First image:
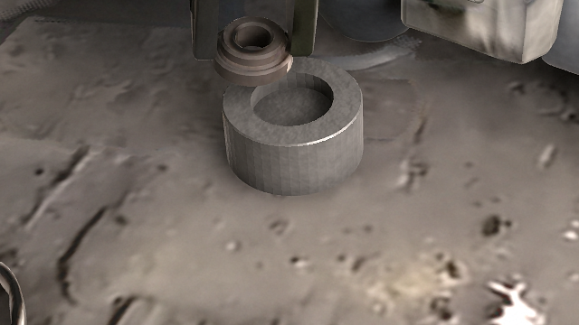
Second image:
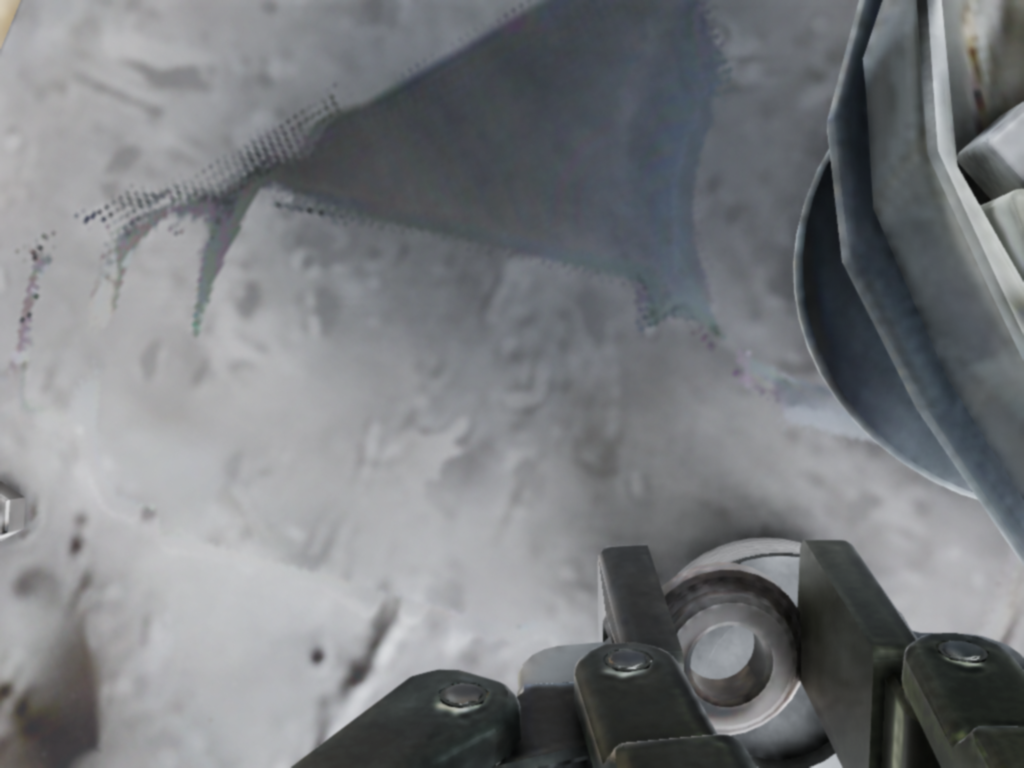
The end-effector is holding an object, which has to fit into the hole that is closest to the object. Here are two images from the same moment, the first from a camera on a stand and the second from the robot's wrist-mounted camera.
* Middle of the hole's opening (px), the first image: [291, 98]
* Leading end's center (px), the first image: [252, 59]
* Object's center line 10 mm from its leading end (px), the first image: [253, 35]
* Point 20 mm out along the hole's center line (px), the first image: [288, 46]
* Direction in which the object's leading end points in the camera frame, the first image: [-0.05, 0.68, 0.73]
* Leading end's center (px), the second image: [717, 642]
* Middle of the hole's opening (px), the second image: [783, 689]
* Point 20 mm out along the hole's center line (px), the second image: [803, 725]
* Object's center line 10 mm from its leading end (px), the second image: [729, 663]
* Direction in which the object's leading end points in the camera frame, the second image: [0.00, -0.08, 1.00]
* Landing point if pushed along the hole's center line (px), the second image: [712, 630]
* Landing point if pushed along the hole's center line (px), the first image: [254, 82]
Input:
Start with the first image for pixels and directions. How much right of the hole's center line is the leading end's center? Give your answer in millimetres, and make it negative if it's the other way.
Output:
-11
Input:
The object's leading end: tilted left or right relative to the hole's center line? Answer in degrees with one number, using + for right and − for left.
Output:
-5.4
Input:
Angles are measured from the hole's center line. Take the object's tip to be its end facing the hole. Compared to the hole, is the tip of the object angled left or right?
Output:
Left.
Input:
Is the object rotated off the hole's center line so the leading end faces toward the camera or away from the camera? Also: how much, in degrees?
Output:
Away, 5.6 degrees
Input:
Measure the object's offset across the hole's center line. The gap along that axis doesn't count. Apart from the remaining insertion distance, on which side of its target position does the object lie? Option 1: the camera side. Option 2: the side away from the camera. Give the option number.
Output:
2
